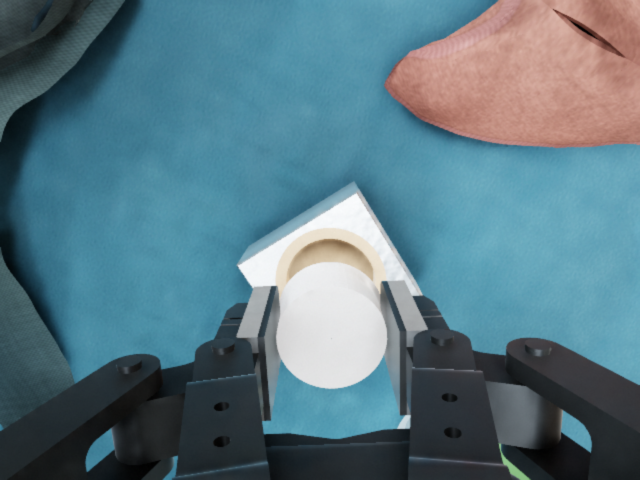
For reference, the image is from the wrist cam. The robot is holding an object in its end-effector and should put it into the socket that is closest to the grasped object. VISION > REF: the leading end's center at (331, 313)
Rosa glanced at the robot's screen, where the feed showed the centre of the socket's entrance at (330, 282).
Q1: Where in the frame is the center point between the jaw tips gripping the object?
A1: (330, 322)
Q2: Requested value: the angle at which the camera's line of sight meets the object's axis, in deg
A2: 22°
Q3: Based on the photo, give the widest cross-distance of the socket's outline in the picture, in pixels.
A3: 90 px
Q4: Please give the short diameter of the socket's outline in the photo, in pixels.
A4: 85 px
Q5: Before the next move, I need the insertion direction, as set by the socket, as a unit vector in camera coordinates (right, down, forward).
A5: [0.03, -0.23, 0.97]
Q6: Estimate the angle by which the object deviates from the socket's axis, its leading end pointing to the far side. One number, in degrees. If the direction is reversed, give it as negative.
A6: 0
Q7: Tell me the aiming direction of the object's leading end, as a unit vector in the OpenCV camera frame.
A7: [0.01, -0.24, 0.97]
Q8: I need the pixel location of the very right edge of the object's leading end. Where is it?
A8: (384, 314)
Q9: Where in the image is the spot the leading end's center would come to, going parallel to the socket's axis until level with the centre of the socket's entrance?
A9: (331, 277)
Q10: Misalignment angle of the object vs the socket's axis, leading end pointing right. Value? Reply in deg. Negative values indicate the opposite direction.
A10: -1
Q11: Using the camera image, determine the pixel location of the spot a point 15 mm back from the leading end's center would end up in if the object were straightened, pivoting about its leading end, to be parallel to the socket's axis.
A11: (330, 333)
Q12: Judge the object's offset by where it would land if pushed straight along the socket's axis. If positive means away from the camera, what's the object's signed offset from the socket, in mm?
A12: -1.9 mm
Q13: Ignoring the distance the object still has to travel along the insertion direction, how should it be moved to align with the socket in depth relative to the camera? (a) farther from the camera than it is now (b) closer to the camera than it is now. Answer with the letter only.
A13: a
